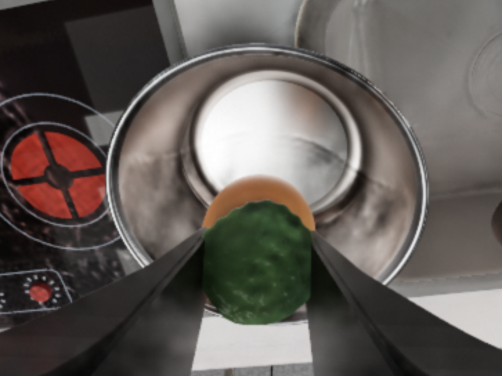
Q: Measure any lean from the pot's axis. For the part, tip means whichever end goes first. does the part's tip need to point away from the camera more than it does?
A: no

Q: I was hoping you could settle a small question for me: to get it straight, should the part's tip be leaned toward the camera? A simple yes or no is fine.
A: Yes

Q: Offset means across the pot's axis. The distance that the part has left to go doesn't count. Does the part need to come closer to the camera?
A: Yes.

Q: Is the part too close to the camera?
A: No.
